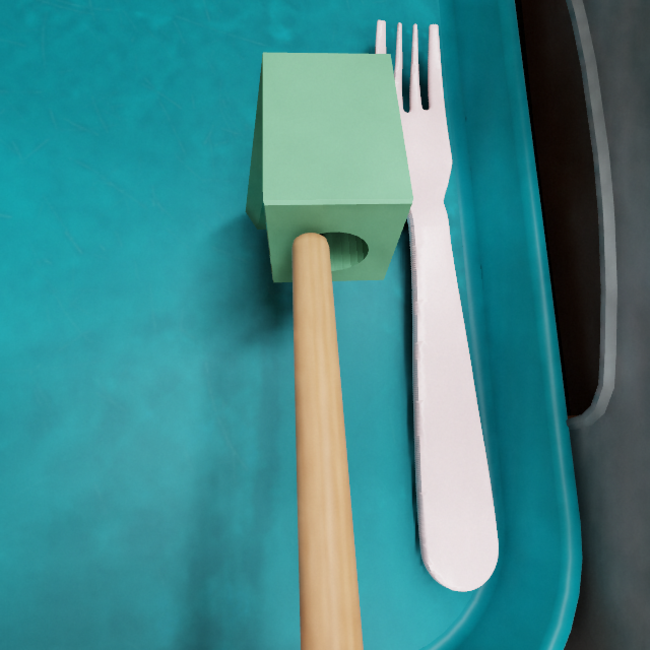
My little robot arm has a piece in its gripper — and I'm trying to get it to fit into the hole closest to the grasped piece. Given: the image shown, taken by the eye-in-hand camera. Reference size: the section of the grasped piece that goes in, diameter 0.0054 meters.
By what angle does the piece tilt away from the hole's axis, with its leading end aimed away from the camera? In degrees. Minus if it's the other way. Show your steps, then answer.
If it were straight, the piece would be seen about 57° from end-on
It's seen about 58° from end-on
Its back end leans 58 - 57 = 1° away from the camera, so its leading end points toward the camera
So: -1

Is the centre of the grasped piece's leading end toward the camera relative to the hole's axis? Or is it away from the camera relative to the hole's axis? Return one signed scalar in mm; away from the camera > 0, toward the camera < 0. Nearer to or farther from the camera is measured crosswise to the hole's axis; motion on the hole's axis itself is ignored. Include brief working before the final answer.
Leading end at (309, 239), hole at (331, 253)
Gap along the axis ≈ 1.2 mm
Pushed straight in, it lands at (309, 232)
Its miss has a component of 21.9 px toward the camera
Scale that way ≈ 3.85 px/mm
Offset = 21.9 / 3.85 = 5.7 mm
So: -5.7
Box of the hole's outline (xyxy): [295, 232, 368, 270]
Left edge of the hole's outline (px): (295, 255)
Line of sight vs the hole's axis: 59°
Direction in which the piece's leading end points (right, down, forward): [-0.06, -0.93, 0.35]
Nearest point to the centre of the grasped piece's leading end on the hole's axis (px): (332, 259)
